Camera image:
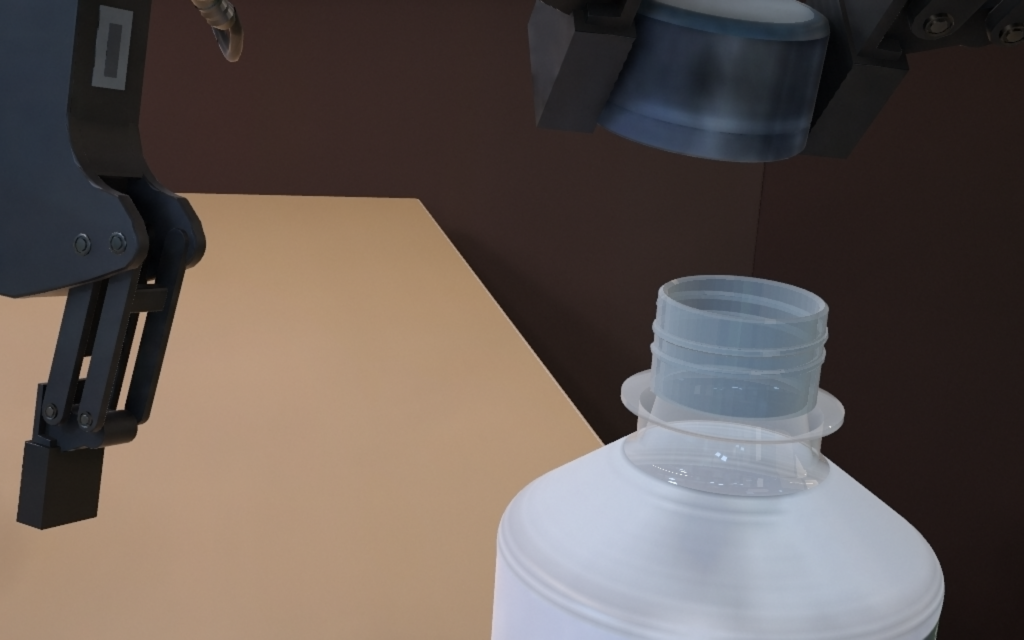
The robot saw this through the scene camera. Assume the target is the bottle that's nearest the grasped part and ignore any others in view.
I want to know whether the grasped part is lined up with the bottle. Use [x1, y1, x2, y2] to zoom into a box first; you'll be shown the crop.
[390, 0, 960, 570]
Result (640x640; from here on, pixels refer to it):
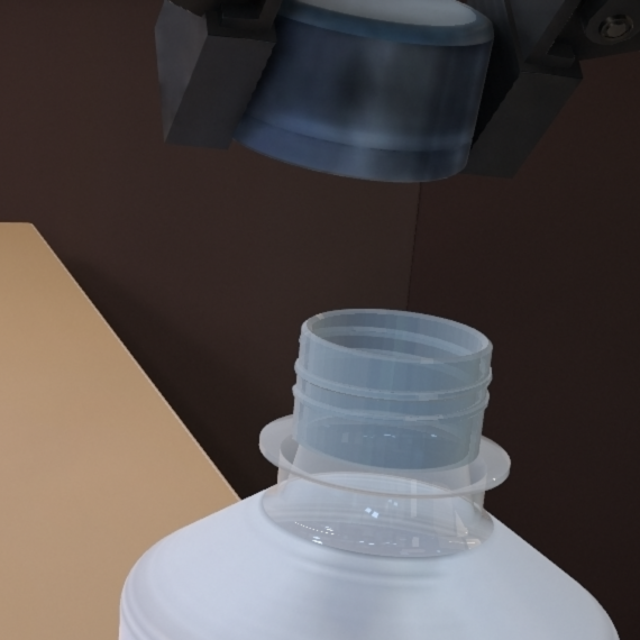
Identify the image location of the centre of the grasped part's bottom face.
(340, 141)
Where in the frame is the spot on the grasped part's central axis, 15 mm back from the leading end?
(365, 20)
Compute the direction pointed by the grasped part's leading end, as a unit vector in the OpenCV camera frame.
[-0.15, 0.91, 0.40]
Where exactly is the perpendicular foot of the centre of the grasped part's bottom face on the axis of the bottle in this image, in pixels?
(418, 140)
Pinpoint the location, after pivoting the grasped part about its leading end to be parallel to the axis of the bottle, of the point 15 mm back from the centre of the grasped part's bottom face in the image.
(352, 16)
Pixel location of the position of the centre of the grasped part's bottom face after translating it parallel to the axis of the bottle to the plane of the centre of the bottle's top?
(321, 338)
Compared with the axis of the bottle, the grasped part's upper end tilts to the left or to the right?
right
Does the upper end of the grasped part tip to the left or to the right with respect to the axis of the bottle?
right
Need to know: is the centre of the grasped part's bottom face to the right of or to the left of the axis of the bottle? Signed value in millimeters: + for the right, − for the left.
-9
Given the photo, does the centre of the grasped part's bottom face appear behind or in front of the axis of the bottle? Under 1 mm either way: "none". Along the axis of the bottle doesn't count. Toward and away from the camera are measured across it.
in front
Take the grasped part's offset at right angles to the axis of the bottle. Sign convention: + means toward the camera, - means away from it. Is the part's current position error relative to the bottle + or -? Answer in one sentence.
The error is +.
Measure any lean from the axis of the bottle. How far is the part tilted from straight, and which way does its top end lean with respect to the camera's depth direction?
7 degrees, top end toward the camera
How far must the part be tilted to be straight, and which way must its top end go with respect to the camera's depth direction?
7 degrees, top end away from the camera
